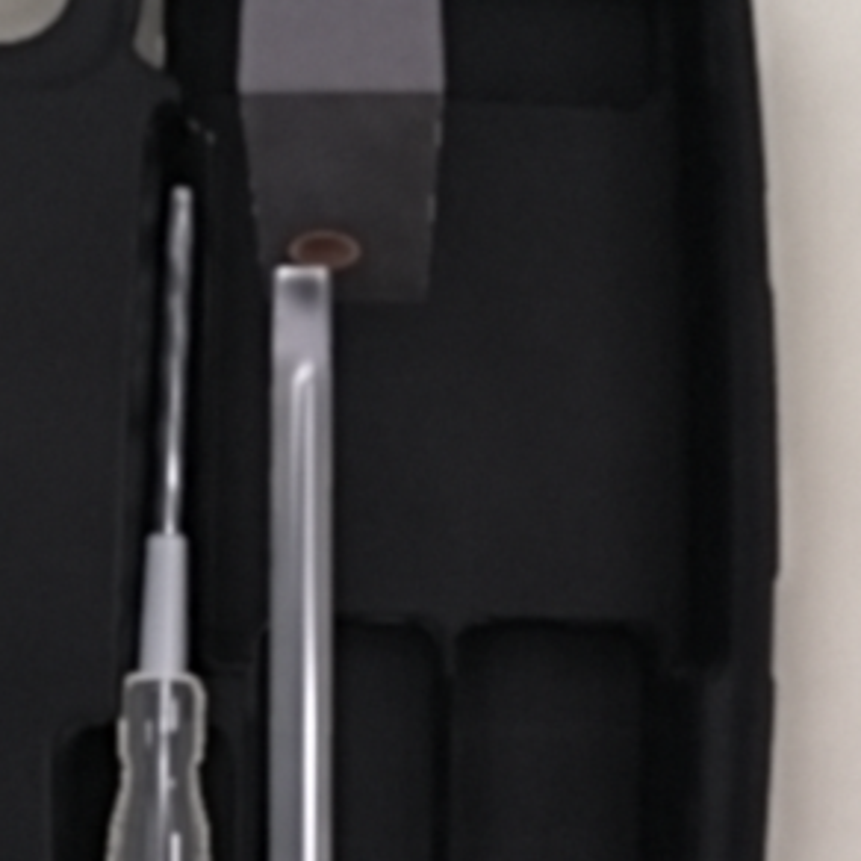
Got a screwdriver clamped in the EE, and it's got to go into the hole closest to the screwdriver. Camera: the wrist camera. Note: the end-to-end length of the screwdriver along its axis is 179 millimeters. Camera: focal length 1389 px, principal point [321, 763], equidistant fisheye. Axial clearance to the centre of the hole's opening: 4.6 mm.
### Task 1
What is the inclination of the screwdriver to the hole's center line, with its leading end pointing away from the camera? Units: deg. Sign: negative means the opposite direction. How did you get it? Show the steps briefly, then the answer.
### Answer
If it were straight, the screwdriver would be seen about 58° from end-on
It's seen about 68° from end-on
Its back end leans 68 - 58 = 10° further from the camera, so its leading end points nearer to the camera
Final answer: -10
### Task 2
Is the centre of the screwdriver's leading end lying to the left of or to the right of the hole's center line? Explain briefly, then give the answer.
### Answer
Leading end at [302, 271], hole at [324, 251]
Gap along the axis ≈ 4.6 mm
Pushed straight in, it lands at [302, 230]
Its miss has a component of 22.0 px to the left
Scale that way ≈ 10.57 px/mm
Offset = 22.0 / 10.57 = 2.1 mm
Final answer: left
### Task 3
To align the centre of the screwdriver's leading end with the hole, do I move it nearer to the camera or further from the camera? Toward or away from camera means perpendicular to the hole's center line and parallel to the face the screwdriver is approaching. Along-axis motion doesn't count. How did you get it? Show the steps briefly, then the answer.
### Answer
Leading end at [302, 271], hole at [324, 251]
Gap along the axis ≈ 4.6 mm
Pushed straight in, it lands at [302, 230]
Its miss has a component of 20.2 px nearer to the camera
Scale that way ≈ 5.64 px/mm
Offset = 20.2 / 5.64 = 3.6 mm
Final answer: further
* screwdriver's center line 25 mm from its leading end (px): [300, 533]
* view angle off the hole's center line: 57 deg
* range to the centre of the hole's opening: 13.6 cm
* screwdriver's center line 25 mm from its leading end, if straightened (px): [298, 519]
